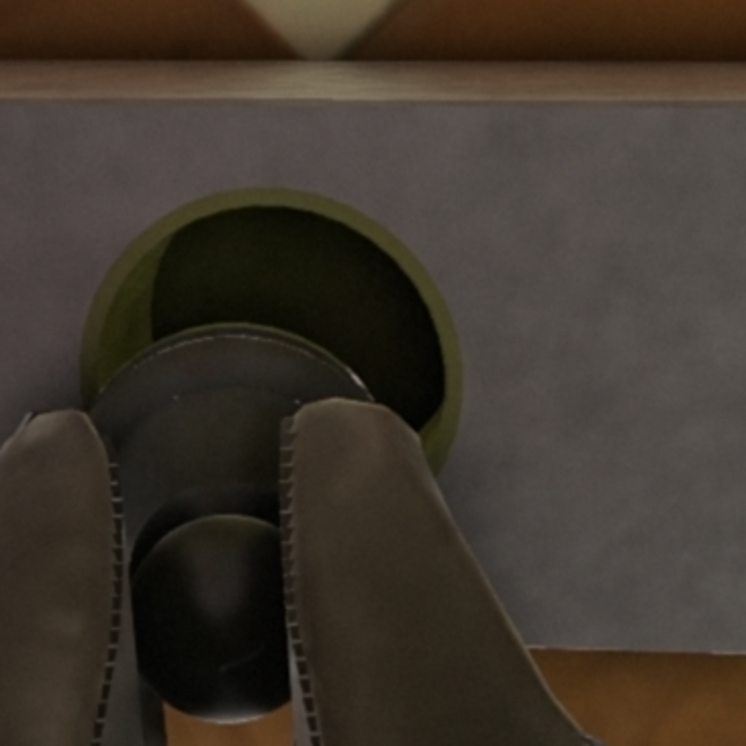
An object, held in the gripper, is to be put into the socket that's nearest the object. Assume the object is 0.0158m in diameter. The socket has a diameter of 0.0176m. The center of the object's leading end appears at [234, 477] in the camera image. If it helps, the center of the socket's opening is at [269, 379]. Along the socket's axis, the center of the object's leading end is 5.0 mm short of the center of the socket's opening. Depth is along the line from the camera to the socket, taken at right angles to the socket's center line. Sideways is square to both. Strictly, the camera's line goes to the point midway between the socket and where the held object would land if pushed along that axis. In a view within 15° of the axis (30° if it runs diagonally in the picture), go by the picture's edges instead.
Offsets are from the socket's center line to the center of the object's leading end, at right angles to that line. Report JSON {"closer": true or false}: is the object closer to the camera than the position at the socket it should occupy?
{"closer": false}
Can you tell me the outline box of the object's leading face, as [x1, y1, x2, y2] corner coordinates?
[71, 319, 396, 630]
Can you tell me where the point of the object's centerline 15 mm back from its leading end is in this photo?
[229, 580]
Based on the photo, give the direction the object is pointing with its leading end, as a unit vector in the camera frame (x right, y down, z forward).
[-0.03, -0.27, 0.96]
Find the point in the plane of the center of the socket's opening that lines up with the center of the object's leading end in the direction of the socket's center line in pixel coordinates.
[250, 451]
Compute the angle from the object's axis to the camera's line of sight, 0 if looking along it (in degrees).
17 deg
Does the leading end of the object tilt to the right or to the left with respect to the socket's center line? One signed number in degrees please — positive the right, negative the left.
-8
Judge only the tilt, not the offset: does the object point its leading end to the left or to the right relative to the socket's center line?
left
